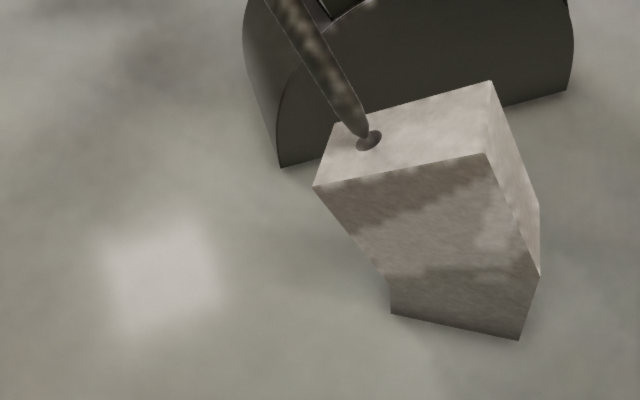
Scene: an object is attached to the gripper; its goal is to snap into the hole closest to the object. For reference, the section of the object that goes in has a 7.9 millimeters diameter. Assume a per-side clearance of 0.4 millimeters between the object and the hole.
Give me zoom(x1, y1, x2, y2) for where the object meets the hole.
zoom(310, 50, 430, 170)
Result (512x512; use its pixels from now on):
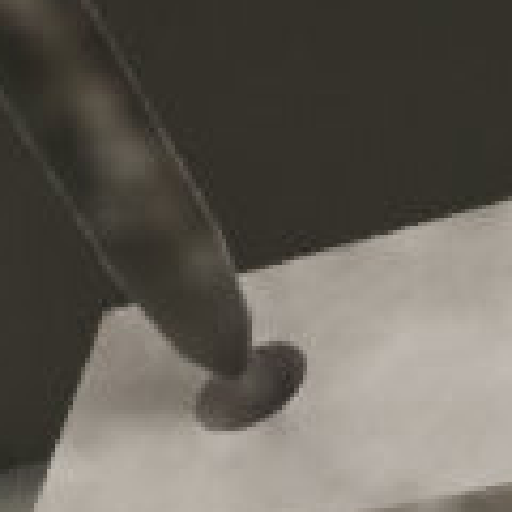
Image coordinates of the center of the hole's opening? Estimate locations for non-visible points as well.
[250, 387]
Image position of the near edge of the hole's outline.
[269, 417]
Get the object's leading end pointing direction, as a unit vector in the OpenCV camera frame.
[0.50, 0.67, 0.55]
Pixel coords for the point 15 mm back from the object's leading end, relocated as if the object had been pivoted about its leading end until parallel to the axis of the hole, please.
[136, 213]
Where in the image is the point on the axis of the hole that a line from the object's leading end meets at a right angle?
[241, 373]
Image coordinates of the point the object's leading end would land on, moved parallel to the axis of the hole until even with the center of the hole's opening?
[248, 387]
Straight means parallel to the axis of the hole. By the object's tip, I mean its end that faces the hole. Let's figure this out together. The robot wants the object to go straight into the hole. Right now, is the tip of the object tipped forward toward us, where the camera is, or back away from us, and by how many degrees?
Forward toward us, 3 degrees.
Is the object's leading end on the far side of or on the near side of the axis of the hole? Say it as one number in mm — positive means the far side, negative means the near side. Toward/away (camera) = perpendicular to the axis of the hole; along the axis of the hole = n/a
0
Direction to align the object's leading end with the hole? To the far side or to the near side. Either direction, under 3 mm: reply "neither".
neither
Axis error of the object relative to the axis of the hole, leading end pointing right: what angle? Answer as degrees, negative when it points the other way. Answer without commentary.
-1
